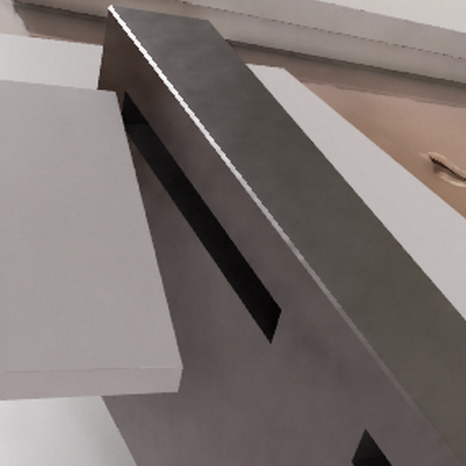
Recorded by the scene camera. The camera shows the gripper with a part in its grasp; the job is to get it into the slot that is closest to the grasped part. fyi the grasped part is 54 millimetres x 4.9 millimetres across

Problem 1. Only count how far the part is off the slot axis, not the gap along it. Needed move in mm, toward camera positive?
-1.7 mm
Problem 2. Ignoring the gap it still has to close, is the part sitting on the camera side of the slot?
Yes
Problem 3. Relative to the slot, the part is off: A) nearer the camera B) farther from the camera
A
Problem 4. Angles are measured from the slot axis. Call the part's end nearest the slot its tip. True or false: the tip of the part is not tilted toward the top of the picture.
True
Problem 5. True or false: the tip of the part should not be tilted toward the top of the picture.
False
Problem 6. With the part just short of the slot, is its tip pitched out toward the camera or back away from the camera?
Out toward the camera
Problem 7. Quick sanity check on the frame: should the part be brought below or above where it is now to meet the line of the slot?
Above
